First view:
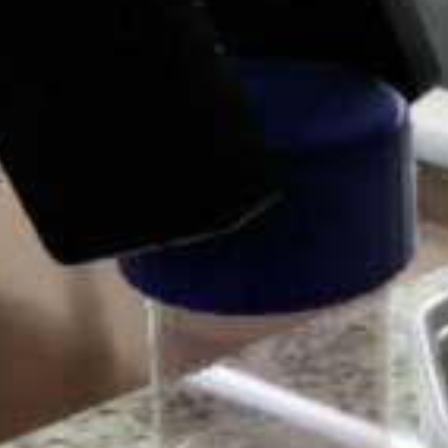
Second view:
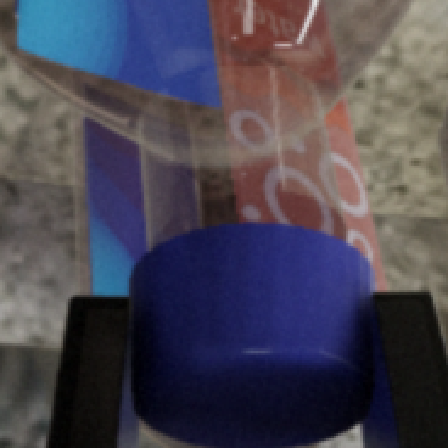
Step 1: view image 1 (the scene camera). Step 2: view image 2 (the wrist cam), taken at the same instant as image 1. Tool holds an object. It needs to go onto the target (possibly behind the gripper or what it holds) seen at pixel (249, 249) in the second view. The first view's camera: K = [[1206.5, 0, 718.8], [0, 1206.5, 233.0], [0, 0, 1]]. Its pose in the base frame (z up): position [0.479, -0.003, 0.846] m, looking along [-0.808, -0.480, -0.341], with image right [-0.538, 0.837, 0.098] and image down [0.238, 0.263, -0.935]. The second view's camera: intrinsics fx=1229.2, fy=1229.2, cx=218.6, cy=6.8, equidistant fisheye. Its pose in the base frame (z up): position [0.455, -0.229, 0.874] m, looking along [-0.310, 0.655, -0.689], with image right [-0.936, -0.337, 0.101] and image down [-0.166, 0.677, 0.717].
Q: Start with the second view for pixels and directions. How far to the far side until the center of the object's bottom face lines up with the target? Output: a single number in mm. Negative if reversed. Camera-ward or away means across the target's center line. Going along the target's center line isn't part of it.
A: 0
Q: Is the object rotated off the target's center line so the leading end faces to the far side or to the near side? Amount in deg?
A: 1 degree to the near side
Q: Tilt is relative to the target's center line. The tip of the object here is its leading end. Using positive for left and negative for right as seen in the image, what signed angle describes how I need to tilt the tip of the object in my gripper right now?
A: 6°
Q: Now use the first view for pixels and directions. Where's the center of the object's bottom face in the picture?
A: (272,244)
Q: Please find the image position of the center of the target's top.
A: (274,291)
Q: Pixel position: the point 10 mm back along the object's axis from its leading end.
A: (266,160)
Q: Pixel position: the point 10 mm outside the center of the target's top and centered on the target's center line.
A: (271,206)
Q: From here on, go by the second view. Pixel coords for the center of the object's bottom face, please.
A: (252,287)
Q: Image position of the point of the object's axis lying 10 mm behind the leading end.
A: (253,359)
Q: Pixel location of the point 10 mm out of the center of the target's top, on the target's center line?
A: (258,316)
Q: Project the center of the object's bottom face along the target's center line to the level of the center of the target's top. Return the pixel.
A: (247,249)
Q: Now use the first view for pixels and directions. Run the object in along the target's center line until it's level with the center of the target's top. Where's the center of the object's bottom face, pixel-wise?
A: (274,292)
